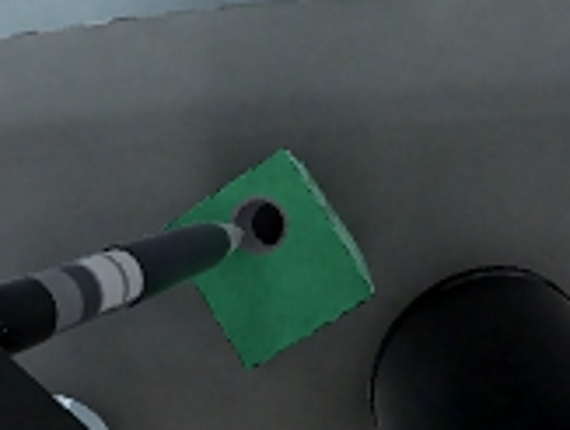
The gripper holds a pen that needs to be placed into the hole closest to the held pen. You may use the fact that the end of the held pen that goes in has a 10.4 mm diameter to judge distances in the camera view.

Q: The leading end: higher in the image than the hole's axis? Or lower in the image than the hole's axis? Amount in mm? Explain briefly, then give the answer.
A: Leading end at (238, 232), hole at (259, 225)
Gap along the axis ≈ 2.0 mm
Pushed straight in, it lands at (239, 232)
Its miss has a component of 7.9 px down in the image
Scale that way ≈ 4.34 px/mm
Offset = 7.9 / 4.34 = 1.8 mm
=> Lower, 1.8 mm
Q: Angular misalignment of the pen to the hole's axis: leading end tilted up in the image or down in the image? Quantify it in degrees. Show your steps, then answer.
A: Leading end at (238, 232)
50 mm back along its center line: (124, 275)
If it were straight, that would be at (191, 239)
The difference has a component of 38.6 px down in the image
At about 5.97 px/mm, that's 38.6 / 5.97 = 6.5 mm
Its back end leans asin(6.5 / 50) = 7° that way, so its leading end points up in the image
=> Up, 7 degrees
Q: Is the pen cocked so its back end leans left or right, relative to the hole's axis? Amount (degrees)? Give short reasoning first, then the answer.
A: Leading end at (238, 232)
50 mm back along its center line: (124, 275)
If it were straight, that would be at (191, 239)
The difference has a component of 69.6 px left
At about 5.76 px/mm, that's 69.6 / 5.76 = 12.1 mm
Its back end leans asin(12.1 / 50) = 14° that way, so its leading end points right
=> Left, 14 degrees
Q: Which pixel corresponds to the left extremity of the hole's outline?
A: (234, 224)
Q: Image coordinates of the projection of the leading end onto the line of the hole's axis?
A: (257, 225)
